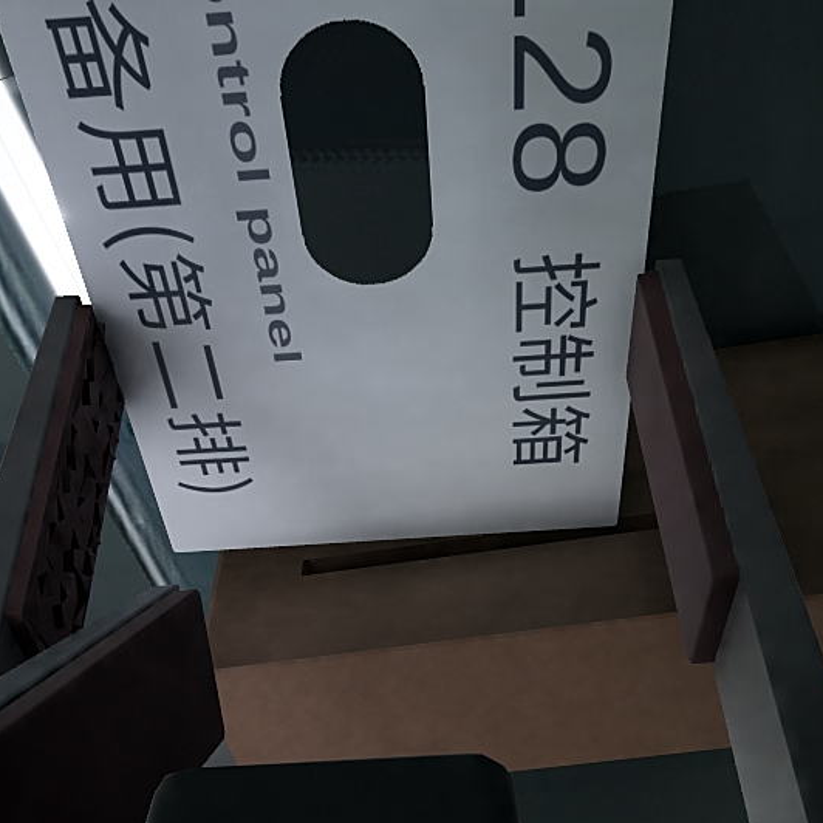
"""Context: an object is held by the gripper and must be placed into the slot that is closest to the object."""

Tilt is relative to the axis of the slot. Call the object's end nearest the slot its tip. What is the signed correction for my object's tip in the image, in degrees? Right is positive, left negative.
6.3°
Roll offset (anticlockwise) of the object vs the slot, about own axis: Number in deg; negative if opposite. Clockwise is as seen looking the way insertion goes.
0.7
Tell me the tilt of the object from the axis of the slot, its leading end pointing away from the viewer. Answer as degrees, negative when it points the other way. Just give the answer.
7.0
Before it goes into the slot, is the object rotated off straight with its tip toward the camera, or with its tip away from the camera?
It's rotated with its tip away from the camera.
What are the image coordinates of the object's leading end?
(394, 538)
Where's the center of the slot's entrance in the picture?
(524, 538)
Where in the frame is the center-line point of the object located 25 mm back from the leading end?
(383, 436)
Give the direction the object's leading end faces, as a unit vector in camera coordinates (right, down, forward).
[0.06, 0.69, 0.72]
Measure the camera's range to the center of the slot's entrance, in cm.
20.1 cm
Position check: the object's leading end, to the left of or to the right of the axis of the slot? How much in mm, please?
23 mm left
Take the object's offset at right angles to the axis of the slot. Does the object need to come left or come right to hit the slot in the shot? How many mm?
Right, 23 mm
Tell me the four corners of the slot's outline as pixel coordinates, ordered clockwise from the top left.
(302, 560), (755, 499), (761, 514), (301, 576)
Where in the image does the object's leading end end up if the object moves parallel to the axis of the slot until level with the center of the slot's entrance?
(399, 558)
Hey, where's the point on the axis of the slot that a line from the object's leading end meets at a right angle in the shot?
(521, 518)
